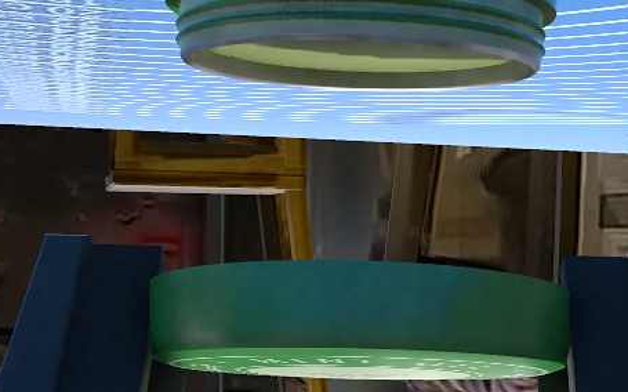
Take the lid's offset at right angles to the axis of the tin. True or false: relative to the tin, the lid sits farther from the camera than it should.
False
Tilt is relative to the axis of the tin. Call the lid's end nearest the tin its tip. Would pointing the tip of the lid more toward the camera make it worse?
No
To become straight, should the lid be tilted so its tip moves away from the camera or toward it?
It should be tilted so its tip moves toward the camera.
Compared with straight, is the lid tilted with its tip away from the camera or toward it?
It's tilted with its tip away from the camera.
